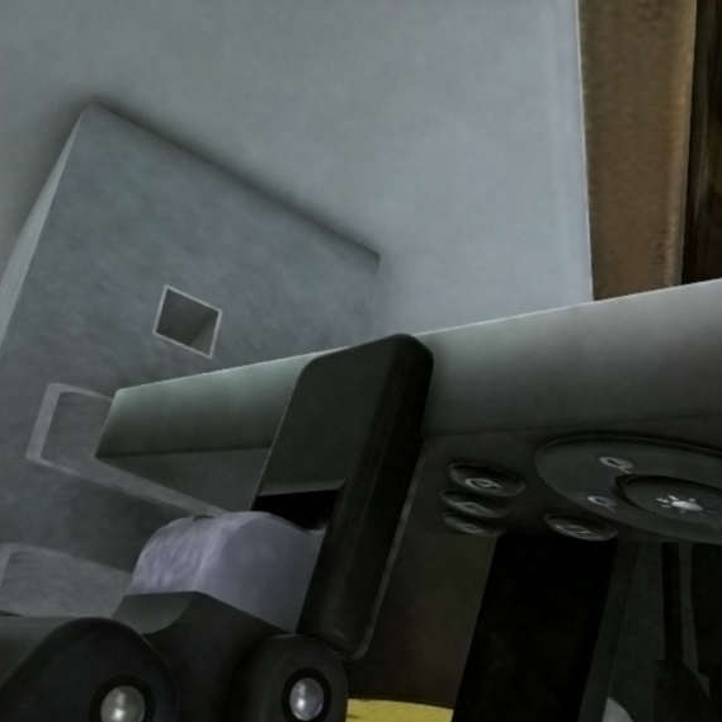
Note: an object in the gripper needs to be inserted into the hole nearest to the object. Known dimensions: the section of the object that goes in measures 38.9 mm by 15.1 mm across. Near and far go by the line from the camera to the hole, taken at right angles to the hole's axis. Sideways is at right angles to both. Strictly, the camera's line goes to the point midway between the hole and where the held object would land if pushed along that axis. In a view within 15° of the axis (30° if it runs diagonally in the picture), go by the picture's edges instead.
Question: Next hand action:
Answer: Swing the object's rear end 18.2° left and 12.6° away from the camera, pivoting on its leading end. Twist it 2.4° clockwise, as seen from its rear end. Shift the object 5.5 mm left. Then slide it straight in.
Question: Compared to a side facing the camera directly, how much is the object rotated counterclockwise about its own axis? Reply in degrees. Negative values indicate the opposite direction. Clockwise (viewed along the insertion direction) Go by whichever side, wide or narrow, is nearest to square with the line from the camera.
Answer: -24.0
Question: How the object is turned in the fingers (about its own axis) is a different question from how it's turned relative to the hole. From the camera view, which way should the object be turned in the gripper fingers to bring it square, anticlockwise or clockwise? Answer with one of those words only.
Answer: clockwise
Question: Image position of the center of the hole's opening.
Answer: (155, 458)
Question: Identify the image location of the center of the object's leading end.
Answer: (196, 458)
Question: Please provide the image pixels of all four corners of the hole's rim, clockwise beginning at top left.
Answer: (62, 383), (255, 458), (242, 529), (39, 458)
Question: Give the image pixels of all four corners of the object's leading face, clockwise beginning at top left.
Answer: (116, 381), (288, 457), (267, 527), (90, 458)
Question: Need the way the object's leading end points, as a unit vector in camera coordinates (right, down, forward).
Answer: [-0.67, 0.01, 0.74]
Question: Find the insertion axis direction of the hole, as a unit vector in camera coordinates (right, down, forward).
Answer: [-0.58, 0.38, 0.72]
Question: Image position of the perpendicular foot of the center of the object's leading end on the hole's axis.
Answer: (173, 438)
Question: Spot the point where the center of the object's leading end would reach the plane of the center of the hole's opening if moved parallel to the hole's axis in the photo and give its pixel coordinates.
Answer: (177, 477)
